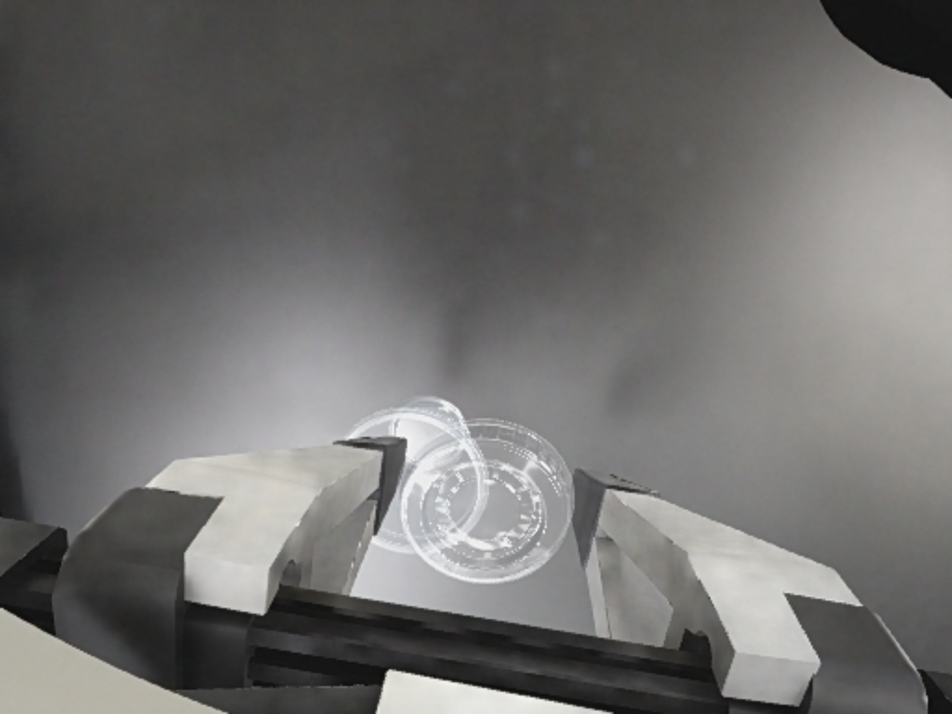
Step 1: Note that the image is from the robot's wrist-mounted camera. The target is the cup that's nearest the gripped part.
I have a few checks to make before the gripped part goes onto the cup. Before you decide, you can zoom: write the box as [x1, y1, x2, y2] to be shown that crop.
[270, 100, 860, 690]
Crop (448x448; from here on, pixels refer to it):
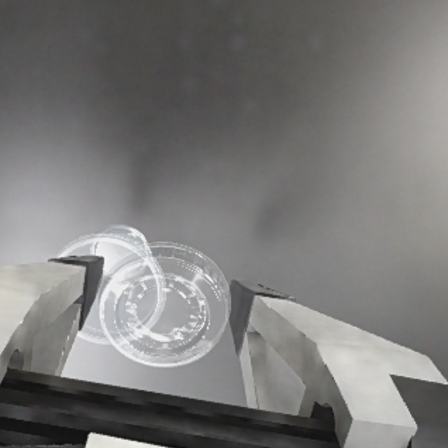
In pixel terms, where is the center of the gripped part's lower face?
(163,303)
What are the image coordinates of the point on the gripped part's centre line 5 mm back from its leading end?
(162,311)
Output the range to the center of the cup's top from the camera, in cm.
17.1 cm
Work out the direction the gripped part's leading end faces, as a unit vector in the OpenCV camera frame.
[0.06, -0.34, 0.94]
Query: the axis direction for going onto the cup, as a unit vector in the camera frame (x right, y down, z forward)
[0.07, -0.27, 0.96]
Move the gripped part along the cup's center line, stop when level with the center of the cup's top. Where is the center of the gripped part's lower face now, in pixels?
(163,299)
